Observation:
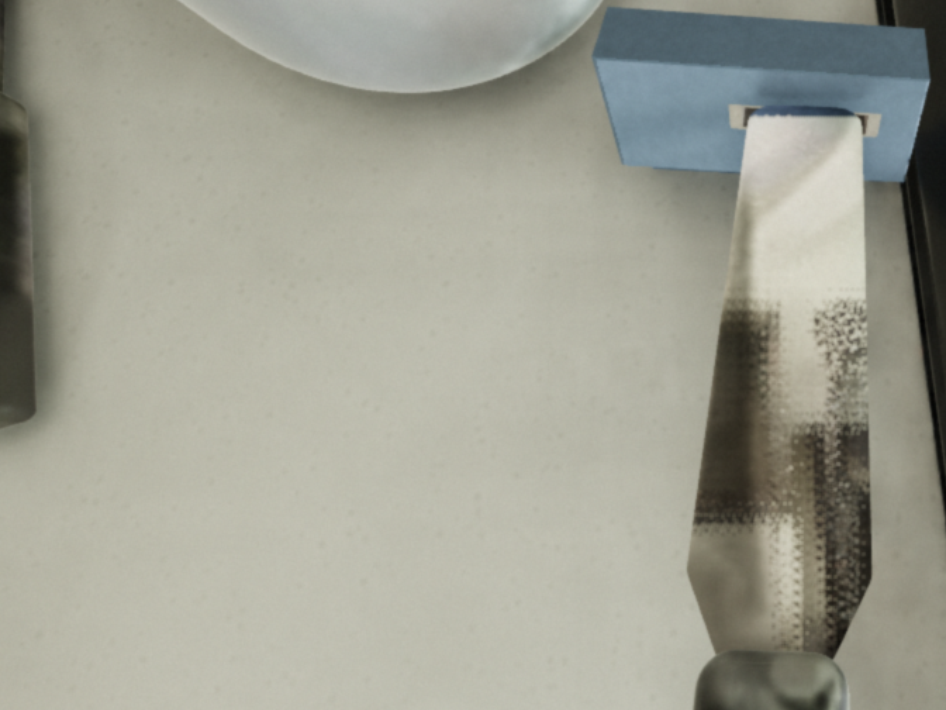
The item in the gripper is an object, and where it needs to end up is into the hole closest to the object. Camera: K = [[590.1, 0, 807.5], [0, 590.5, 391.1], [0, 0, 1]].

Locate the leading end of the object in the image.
[805, 108]
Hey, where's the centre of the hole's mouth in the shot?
[804, 121]
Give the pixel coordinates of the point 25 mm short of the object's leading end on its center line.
[802, 175]
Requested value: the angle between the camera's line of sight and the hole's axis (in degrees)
38
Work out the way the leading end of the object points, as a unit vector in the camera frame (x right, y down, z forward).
[0.04, -0.89, 0.45]
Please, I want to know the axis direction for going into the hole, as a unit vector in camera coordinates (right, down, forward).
[0.03, -0.88, 0.47]
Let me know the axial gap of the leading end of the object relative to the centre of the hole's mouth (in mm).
4.1
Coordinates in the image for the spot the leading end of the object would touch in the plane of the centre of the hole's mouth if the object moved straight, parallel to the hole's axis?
[806, 98]
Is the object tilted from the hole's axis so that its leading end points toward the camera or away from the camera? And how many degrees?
1° toward
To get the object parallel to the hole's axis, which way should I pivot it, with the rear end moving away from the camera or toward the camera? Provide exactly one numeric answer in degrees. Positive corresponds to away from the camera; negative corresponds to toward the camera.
-1
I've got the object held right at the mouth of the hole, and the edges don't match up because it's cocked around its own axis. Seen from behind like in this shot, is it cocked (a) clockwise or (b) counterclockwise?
b
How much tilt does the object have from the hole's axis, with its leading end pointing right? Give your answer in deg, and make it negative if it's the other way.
0
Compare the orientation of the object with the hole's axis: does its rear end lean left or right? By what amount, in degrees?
0°
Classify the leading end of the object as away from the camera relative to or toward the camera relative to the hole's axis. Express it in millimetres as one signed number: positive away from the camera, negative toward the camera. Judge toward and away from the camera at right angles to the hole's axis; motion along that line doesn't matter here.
-7.5
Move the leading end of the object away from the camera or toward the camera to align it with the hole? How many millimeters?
7.5 mm away
